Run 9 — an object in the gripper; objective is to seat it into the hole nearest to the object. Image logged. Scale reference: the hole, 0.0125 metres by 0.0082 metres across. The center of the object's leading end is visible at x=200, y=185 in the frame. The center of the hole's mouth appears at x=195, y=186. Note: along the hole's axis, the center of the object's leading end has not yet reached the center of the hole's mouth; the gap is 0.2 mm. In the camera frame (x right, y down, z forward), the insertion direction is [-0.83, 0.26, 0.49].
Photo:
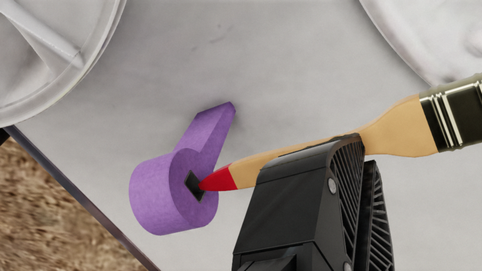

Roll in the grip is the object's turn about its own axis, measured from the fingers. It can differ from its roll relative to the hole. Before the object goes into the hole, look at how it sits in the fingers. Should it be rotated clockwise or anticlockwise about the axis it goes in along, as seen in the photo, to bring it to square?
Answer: It should be rotated anticlockwise.
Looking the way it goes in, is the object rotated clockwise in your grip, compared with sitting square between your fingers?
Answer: Yes
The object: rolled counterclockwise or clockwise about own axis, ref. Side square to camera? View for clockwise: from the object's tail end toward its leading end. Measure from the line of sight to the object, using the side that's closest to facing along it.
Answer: Counterclockwise
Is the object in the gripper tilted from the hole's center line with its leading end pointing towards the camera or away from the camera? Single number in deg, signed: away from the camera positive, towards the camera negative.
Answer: 0
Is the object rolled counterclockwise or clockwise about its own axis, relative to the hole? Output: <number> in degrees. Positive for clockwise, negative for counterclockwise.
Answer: 17
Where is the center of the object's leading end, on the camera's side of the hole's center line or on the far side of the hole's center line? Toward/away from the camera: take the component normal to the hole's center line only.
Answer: Far side
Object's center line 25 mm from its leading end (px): x=245, y=173
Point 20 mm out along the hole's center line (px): x=230, y=177
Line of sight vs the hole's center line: 53°
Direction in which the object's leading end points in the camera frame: [-0.83, 0.27, 0.49]
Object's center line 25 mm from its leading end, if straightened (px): x=245, y=173
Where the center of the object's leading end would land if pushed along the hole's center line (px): x=200, y=185
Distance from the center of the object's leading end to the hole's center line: 4.2 mm
